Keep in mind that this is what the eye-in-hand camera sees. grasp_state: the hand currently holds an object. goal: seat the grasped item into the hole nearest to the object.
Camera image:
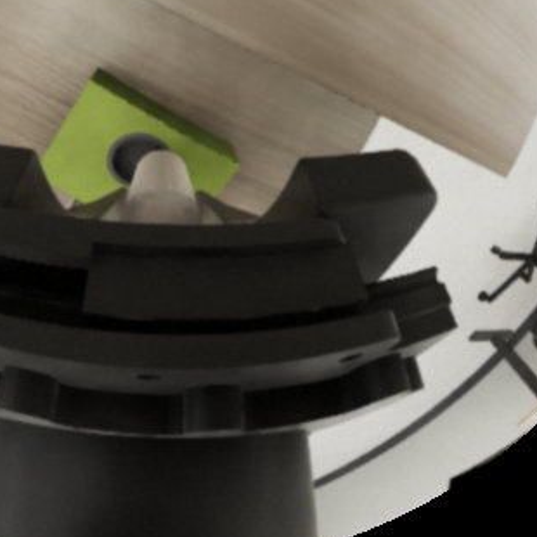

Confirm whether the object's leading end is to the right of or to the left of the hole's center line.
right

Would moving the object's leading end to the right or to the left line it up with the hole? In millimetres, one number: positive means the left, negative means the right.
13.0

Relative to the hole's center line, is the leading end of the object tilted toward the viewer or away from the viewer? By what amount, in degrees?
away, 17°

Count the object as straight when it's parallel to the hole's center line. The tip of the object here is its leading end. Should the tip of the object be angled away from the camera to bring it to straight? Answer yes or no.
no

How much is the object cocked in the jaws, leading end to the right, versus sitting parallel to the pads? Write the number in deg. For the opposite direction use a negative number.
0

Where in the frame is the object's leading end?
(161, 174)

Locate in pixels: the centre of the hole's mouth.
(139, 162)

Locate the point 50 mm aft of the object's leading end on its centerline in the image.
(161, 197)

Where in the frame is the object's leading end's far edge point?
(160, 198)

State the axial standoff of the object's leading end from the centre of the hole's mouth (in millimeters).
15.8 mm

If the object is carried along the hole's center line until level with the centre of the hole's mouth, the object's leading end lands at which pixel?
(161, 162)
